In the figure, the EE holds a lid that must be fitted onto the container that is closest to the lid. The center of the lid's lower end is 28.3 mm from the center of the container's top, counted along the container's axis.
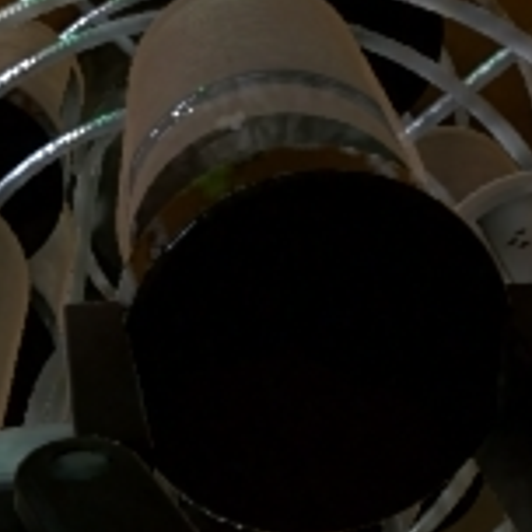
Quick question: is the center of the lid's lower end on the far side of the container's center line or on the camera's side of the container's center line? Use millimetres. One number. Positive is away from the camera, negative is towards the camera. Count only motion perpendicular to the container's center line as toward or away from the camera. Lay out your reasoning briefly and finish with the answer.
Leading end at [297, 325], container at [272, 225]
Gap along the axis ≈ 28.3 mm
Pushed straight on, it lands at [280, 242]
Its miss has a component of 17.8 px away from the camera
Scale that way ≈ 6.76 px/mm
Offset = 17.8 / 6.76 = 2.6 mm
So: +2.6

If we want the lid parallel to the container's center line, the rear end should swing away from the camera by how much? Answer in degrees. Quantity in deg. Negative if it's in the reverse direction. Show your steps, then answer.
If it were straight, the lid would be seen about 25° from end-on
It's seen about 24° from end-on
Its rear end leans 25 - 24 = 1° towards the camera, so its leading end points away from the camera
So: +1

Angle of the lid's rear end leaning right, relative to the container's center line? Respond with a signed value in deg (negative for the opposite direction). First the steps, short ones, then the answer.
Leading end at [297, 325]
10 mm back along its center line: [314, 356]
If it were straight, that would be at [305, 361]
The difference has a component of 9.7 px right
At about 8.95 px/mm, that's 9.7 / 8.95 = 1.1 mm
Its rear end leans asin(1.1 / 10) = 6° that way, so its leading end points left
So: +6

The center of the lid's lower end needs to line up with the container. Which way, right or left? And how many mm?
Left, 0.6 mm

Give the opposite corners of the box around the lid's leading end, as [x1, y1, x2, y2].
[112, 143, 482, 491]

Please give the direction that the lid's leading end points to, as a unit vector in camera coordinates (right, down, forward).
[-0.02, -0.36, 0.93]
